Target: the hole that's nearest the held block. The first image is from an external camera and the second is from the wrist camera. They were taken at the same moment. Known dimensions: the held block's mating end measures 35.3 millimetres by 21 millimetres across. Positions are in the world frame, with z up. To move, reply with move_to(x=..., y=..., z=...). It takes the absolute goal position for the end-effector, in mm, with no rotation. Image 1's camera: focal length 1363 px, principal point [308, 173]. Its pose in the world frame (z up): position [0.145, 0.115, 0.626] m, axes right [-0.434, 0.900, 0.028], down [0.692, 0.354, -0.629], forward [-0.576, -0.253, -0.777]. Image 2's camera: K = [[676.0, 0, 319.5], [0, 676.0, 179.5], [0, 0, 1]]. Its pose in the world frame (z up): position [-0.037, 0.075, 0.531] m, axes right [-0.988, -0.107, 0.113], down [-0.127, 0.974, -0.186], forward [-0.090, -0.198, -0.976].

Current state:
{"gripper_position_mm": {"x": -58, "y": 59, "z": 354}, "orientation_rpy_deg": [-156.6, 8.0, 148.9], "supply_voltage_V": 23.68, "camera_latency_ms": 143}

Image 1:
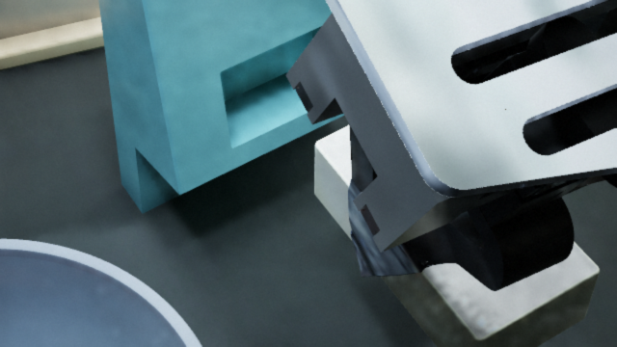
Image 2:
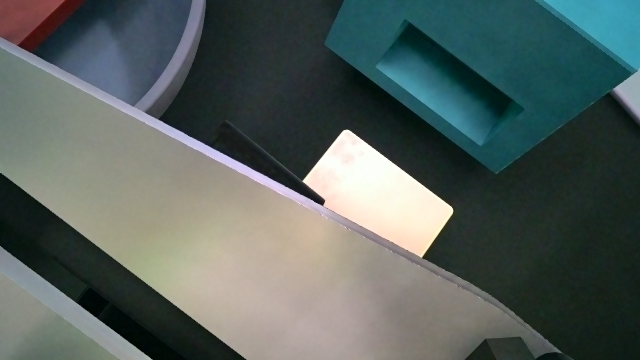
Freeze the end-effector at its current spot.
move_to(x=-58, y=59, z=354)
